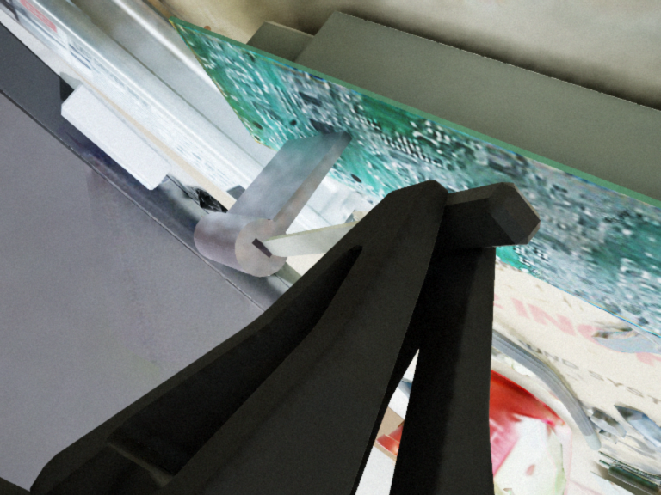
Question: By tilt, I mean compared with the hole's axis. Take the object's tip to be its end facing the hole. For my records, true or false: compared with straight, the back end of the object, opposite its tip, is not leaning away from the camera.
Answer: True

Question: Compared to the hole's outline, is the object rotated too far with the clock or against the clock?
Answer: with

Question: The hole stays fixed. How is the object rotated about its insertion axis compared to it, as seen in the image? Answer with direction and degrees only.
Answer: clockwise 7 degrees

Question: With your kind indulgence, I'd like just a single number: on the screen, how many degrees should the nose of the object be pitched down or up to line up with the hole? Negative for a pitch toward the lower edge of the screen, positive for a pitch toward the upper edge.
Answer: +7°

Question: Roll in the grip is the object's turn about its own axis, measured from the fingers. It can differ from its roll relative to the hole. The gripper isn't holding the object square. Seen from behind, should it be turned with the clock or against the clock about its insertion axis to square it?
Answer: It should be turned against the clock.

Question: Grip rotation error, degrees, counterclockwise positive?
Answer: -11°
